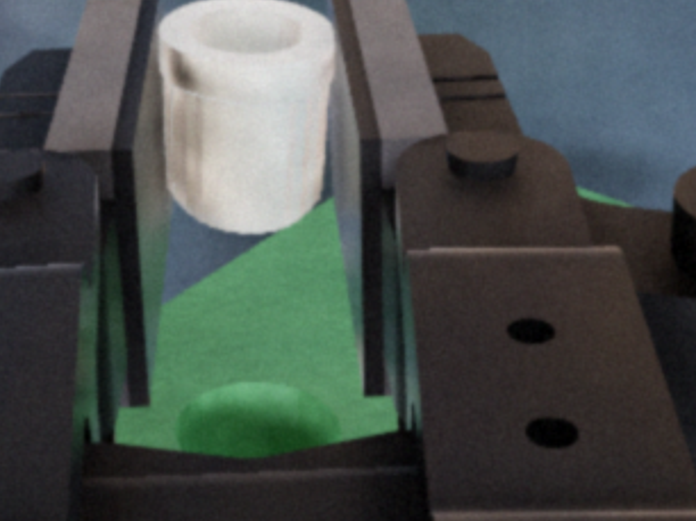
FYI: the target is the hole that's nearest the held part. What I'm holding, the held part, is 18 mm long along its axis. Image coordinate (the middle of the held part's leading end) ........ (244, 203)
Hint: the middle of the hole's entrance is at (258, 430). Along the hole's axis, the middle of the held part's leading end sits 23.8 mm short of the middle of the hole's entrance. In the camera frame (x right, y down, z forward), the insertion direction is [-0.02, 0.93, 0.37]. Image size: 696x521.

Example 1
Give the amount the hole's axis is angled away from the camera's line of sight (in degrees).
53.6
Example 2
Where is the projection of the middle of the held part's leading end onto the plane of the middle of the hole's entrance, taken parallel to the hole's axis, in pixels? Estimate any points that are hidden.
(241, 415)
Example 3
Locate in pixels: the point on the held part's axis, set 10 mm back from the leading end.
(247, 107)
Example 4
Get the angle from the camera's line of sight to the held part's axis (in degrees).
60.8
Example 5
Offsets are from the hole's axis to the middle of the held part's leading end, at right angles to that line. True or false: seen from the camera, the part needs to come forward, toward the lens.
True
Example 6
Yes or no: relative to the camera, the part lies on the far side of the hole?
Yes
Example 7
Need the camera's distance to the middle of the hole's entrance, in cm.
17.1 cm
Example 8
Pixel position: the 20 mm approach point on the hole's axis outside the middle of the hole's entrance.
(261, 252)
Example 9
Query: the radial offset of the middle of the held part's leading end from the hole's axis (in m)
0.0030
